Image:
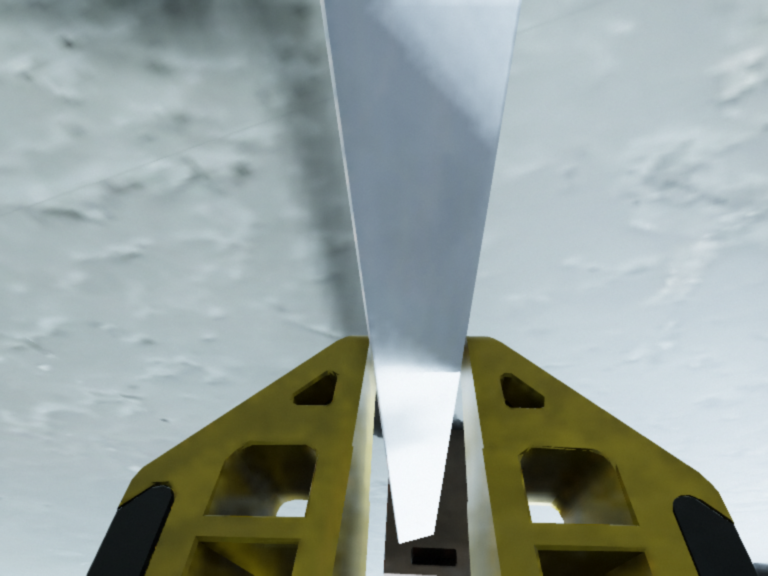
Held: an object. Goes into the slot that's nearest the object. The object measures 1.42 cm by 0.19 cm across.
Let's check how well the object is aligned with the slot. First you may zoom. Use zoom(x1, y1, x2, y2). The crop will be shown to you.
zoom(350, 446, 480, 576)
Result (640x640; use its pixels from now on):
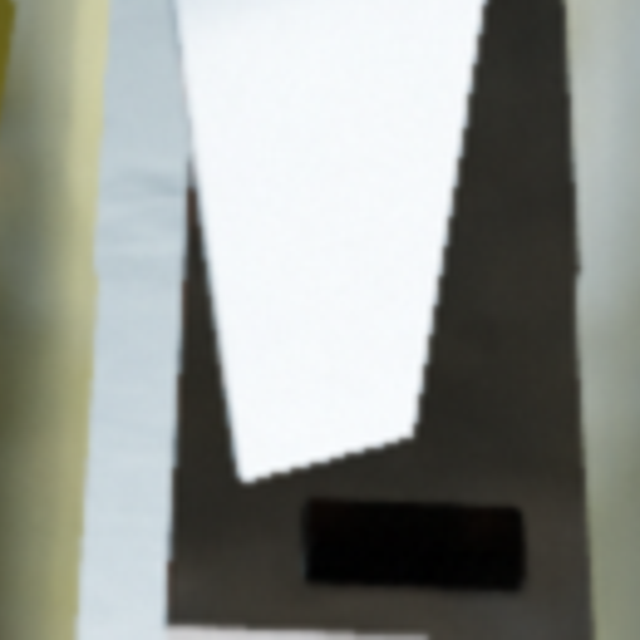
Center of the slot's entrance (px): [412, 544]
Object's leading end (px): [324, 446]
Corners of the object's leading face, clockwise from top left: [233, 457], [407, 410], [414, 435], [239, 482]
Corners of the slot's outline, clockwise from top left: [301, 497], [524, 507], [525, 592], [298, 582]
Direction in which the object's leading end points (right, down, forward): [0.04, 0.49, 0.87]
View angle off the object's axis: 8.4 degrees
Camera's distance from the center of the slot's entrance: 29.5 cm
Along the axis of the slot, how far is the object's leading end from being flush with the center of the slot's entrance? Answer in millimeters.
Unclear from nearly end-on: roughly 11 to 41 mm. A look from the side would settle it.
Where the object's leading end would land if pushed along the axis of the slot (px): [332, 537]
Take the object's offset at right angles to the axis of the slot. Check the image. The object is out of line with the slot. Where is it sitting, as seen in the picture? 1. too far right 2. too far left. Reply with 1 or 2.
2
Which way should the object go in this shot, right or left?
It should go right.
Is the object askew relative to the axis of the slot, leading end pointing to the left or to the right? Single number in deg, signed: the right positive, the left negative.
-1.3
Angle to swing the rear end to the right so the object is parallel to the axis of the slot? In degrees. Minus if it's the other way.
-1.3
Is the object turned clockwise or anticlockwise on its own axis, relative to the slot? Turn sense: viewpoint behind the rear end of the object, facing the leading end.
Anticlockwise
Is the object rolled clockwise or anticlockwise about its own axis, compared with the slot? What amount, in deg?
Anticlockwise, 16.7 degrees
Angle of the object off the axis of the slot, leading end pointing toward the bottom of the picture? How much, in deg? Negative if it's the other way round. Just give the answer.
-6.8
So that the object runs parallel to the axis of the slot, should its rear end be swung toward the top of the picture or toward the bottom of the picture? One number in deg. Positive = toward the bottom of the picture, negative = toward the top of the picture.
-6.8
